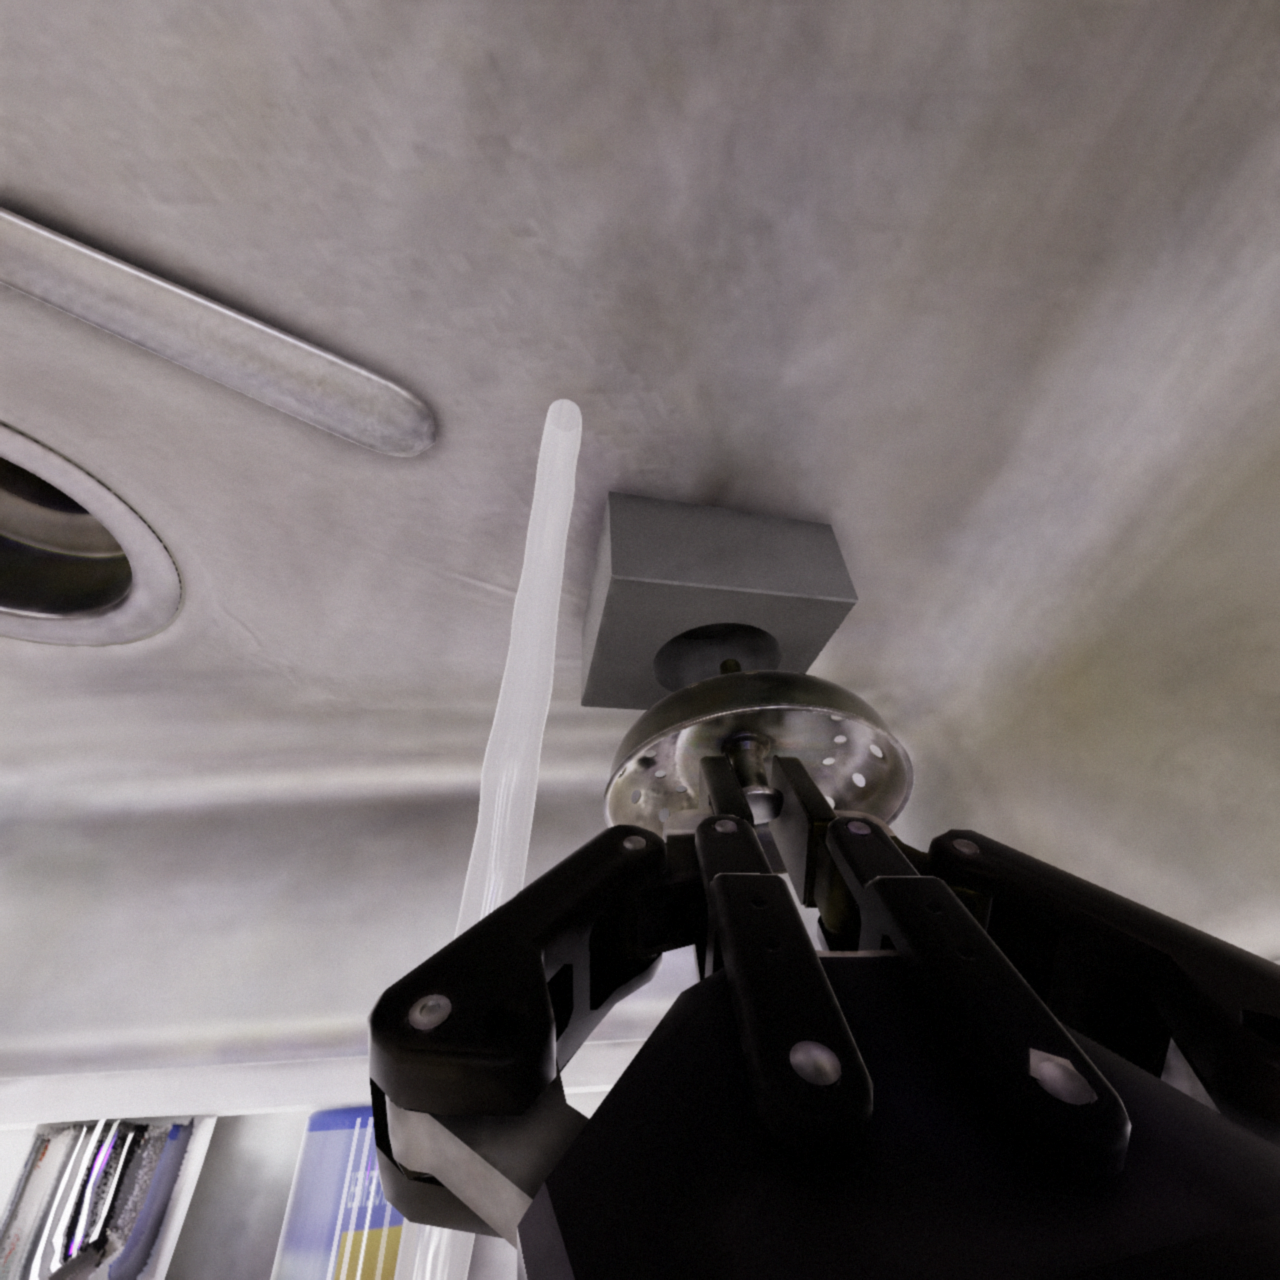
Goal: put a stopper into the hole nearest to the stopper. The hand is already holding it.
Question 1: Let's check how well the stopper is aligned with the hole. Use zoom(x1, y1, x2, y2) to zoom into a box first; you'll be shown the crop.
zoom(500, 600, 820, 920)
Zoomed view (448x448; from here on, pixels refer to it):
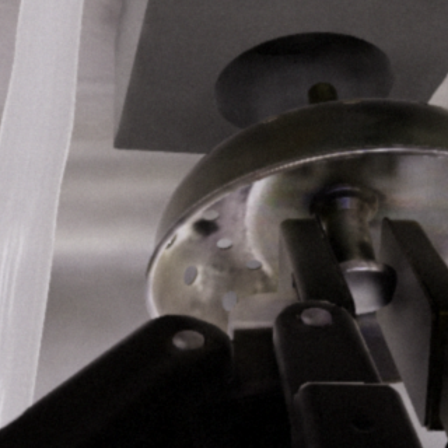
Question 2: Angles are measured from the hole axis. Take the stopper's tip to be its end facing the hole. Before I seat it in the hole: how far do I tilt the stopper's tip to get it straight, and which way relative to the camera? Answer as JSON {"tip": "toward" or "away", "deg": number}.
{"tip": "toward", "deg": 9.6}
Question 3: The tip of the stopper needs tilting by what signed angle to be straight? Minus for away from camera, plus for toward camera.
+9.6°
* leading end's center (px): (321, 90)
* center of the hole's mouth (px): (303, 89)
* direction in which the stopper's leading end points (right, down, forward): [-0.02, -0.68, 0.73]
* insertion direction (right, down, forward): [-0.05, -0.79, 0.61]
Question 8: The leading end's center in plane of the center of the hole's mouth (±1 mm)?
yes
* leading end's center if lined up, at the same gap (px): (303, 92)
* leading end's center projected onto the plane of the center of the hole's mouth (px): (320, 87)
